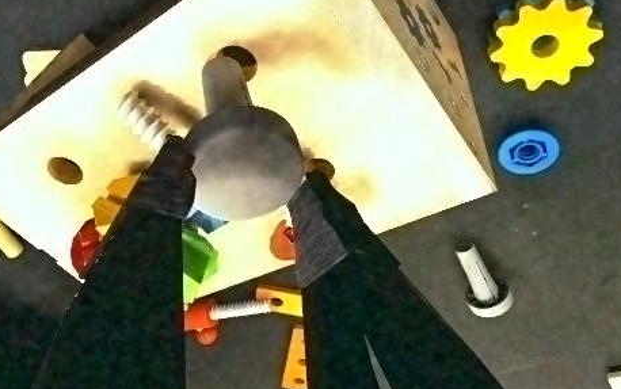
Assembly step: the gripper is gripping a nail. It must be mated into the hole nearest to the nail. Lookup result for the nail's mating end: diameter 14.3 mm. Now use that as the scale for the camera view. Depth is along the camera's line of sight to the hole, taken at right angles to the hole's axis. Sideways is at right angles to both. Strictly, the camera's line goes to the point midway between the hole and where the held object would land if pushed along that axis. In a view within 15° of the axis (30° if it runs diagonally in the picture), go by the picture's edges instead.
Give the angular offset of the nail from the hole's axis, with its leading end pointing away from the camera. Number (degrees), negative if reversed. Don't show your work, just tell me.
9

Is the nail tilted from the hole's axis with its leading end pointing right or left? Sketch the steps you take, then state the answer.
Leading end at (221, 74)
50 mm back along its center line: (242, 166)
If it were straight, that would be at (180, 172)
The difference has a component of 54.8 px right
At about 3.76 px/mm, that's 54.8 / 3.76 = 14.6 mm
Its rear end leans asin(14.6 / 50) = 17° that way, so its leading end points left
Answer: Left

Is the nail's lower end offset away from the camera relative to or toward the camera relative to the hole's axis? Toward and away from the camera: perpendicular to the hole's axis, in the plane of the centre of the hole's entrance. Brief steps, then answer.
Leading end at (221, 74), hole at (235, 65)
Gap along the axis ≈ 6.1 mm
Pushed straight in, it lands at (225, 65)
Its miss has a component of 3.7 px away from the camera
Scale that way ≈ 2.4 px/mm
Offset = 3.7 / 2.4 = 1.5 mm
Answer: Away

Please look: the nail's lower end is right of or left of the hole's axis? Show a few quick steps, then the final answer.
Leading end at (221, 74), hole at (235, 65)
Gap along the axis ≈ 6.1 mm
Pushed straight in, it lands at (225, 65)
Its miss has a component of 9.4 px left
Scale that way ≈ 2.89 px/mm
Offset = 9.4 / 2.89 = 3.3 mm
Answer: Left
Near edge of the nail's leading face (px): (227, 56)
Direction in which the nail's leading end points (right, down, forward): [-0.18, -0.56, 0.81]
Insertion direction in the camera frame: [0.15, -0.60, 0.79]
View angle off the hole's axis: 33°
